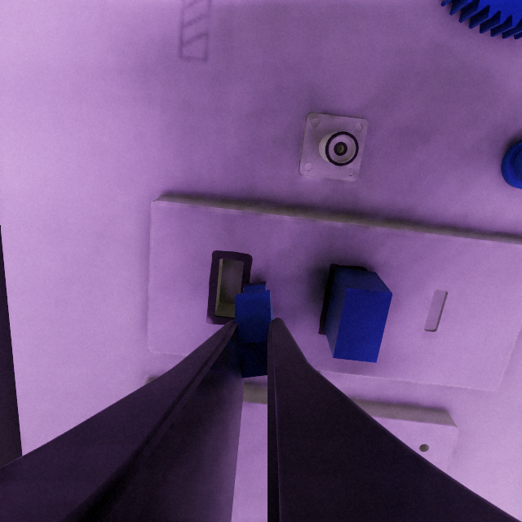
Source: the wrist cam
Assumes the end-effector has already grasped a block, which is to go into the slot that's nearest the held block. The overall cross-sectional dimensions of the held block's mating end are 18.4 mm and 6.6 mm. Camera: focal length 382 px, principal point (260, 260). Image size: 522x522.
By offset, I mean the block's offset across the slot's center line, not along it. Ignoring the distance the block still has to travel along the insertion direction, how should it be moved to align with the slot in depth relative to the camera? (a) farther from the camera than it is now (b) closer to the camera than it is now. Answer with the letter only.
b
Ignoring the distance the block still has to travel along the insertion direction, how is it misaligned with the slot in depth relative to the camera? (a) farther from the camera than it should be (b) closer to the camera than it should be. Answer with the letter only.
a
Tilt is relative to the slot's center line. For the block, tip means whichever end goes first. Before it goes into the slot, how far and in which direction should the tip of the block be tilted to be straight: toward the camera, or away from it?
2.3° away from the camera
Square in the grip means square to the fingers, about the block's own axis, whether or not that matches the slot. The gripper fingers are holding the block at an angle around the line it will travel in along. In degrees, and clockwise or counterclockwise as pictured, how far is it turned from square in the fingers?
4.2 degrees, counterclockwise
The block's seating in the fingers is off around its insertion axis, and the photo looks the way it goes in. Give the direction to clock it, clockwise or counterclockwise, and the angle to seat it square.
clockwise, 4.2°
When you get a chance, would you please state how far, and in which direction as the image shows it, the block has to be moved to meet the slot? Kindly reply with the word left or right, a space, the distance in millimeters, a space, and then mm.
left 10.4 mm
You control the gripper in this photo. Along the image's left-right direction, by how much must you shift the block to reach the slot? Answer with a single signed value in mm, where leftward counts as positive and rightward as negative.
+10.4 mm
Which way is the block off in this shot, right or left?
It's off to the right.
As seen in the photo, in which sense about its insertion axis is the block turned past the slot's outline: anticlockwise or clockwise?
anticlockwise
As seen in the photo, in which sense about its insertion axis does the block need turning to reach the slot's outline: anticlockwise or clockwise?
clockwise
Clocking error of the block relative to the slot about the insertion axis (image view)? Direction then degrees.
CCW 15.6 deg
